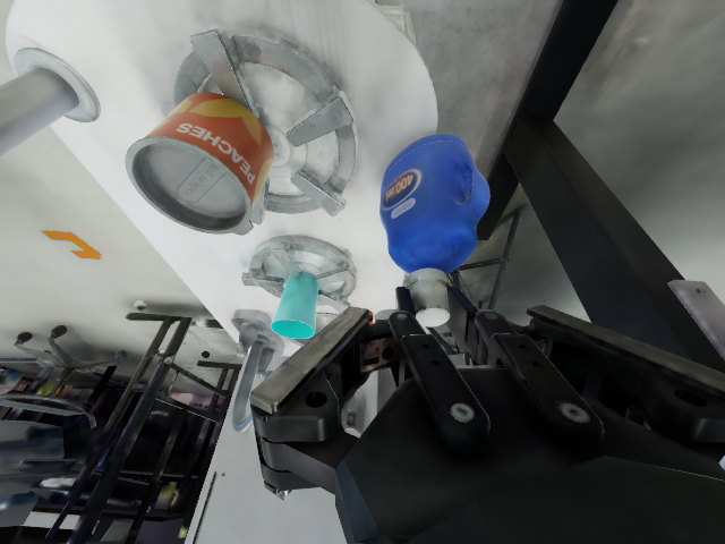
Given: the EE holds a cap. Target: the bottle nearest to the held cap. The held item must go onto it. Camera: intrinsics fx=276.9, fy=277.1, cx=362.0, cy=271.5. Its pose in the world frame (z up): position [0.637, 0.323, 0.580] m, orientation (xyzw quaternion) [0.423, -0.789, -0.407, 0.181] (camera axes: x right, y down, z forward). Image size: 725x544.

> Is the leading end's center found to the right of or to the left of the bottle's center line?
left

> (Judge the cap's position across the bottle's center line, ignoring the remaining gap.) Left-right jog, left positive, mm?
-7.3 mm

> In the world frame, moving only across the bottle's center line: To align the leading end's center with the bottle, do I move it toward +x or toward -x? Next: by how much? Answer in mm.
2.2 mm +x

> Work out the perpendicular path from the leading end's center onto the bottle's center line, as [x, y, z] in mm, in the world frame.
[2.2, -8.6, 0.0]

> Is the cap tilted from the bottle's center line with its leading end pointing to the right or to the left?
left

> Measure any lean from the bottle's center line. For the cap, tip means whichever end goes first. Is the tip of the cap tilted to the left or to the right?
The tip is tilted to the left.

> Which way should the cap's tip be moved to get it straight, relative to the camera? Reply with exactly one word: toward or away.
toward

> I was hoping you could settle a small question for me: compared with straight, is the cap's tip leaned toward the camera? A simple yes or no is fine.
No

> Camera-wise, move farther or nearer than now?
Nearer

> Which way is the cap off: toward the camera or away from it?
Away from the camera, 5.1 mm.

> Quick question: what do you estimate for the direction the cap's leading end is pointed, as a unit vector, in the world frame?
[-0.04, 0.07, -1.00]

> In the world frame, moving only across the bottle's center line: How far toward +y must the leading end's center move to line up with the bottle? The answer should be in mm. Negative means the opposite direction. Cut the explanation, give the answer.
-8.6
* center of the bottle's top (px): [437, 269]
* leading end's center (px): [425, 282]
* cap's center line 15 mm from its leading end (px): [429, 302]
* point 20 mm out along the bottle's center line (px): [441, 299]
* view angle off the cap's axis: 51°
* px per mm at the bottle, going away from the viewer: 1.0
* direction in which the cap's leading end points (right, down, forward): [0.03, -0.75, 0.66]
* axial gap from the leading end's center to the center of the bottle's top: 4.2 mm
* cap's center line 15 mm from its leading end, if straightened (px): [428, 303]
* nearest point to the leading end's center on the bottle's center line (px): [438, 275]
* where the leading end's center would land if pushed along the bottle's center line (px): [425, 276]
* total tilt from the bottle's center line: 5°
